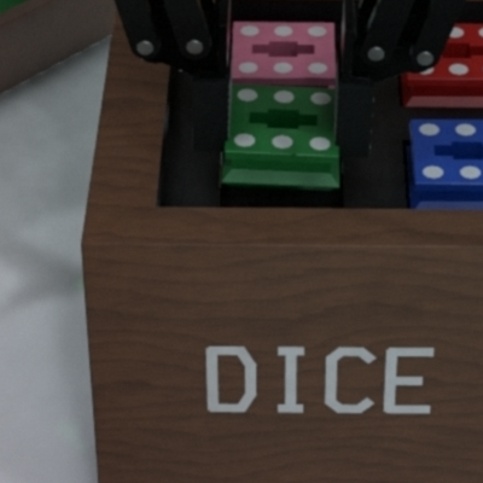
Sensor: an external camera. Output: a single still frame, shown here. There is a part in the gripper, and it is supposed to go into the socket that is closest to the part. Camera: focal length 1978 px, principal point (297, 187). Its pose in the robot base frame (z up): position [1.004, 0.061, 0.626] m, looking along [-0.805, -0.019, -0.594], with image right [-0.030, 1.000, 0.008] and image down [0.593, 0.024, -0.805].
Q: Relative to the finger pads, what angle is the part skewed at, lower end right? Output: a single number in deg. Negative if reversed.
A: 0
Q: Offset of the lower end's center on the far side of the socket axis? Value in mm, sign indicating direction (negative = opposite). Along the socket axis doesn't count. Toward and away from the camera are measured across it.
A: 1
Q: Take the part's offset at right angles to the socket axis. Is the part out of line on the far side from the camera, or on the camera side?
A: On the far side from the camera, 1 mm.
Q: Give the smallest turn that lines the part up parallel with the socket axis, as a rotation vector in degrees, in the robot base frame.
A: [2, -3, 0]
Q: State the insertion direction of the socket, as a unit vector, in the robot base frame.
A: [0.00, 0.00, -1.00]
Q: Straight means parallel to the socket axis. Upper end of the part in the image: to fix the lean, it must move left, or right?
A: left
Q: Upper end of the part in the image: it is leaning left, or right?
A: right
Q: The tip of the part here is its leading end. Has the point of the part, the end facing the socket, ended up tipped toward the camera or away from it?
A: Away from it
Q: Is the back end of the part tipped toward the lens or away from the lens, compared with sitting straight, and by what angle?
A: Toward the lens, 3°
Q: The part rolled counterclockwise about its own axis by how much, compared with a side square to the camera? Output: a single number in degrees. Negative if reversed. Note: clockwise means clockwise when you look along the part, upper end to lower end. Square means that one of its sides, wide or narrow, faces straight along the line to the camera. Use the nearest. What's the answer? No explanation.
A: 0
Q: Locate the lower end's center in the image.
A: (281, 157)
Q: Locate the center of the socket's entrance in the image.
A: (281, 174)
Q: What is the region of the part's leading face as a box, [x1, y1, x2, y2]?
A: [224, 122, 335, 194]
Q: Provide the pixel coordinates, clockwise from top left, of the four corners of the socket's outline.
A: (221, 138), (342, 139), (344, 212), (217, 211)
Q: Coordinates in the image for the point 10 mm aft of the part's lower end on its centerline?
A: (283, 122)
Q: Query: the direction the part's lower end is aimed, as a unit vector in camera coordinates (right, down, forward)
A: [-0.04, 0.77, 0.63]
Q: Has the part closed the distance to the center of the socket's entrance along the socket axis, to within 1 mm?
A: No
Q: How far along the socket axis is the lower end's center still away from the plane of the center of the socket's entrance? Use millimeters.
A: 4 mm
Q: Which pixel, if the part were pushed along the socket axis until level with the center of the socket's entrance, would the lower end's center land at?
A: (281, 172)
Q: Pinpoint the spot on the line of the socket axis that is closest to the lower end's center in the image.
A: (281, 159)
